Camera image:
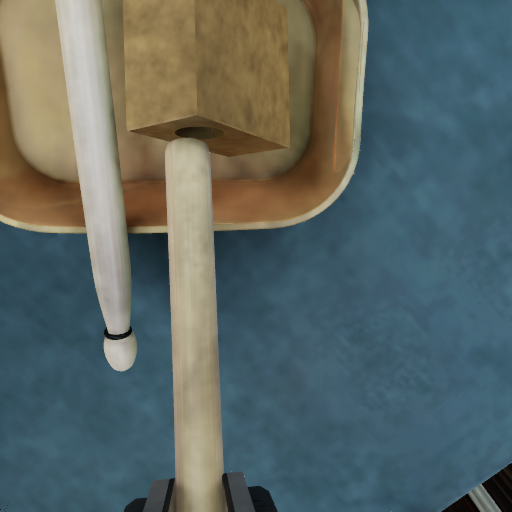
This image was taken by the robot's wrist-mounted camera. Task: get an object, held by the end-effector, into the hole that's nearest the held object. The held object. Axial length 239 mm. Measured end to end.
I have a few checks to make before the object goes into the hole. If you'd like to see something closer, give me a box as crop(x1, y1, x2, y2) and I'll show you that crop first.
crop(70, 100, 290, 320)
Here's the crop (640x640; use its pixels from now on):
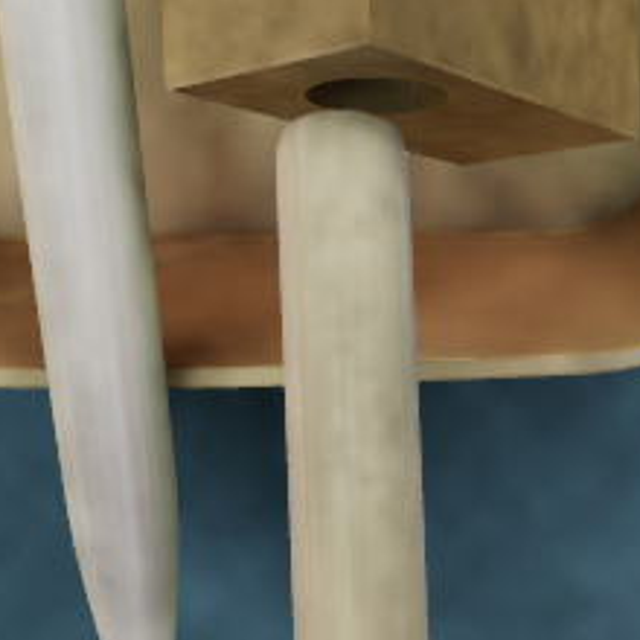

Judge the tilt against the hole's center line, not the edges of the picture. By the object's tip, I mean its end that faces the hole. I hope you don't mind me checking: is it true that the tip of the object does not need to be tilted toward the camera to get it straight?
No

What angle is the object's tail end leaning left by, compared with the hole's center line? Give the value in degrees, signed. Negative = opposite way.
0

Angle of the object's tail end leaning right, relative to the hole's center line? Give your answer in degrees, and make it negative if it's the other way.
0

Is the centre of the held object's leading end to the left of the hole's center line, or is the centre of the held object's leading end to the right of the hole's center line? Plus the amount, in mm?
Left, 5 mm

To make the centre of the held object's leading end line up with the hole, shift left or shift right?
Right

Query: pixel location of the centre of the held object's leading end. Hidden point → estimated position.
(340, 124)

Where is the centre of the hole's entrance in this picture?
(377, 96)

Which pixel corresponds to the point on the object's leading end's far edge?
(342, 147)

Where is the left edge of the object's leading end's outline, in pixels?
(281, 124)

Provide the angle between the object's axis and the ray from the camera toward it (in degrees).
66°

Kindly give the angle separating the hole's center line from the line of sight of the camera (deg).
76°

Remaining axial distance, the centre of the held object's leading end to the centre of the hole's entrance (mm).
3 mm

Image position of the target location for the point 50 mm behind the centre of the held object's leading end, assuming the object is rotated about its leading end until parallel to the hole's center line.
(351, 539)

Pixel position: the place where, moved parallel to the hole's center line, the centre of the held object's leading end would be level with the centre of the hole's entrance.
(339, 95)

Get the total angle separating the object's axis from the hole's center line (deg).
11°
